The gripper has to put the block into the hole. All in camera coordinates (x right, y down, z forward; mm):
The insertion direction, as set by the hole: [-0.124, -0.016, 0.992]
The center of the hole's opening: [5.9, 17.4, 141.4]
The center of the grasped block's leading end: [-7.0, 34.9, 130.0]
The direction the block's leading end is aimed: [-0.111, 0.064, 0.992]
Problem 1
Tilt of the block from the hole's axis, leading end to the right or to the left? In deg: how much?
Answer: Right, 0.7°
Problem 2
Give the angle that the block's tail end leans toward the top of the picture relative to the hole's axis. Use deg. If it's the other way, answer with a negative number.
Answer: 4.6
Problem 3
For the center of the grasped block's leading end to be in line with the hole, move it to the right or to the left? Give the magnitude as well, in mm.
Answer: Right, 14.2 mm
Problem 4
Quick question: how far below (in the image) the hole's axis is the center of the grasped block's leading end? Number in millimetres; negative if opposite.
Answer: 17.3
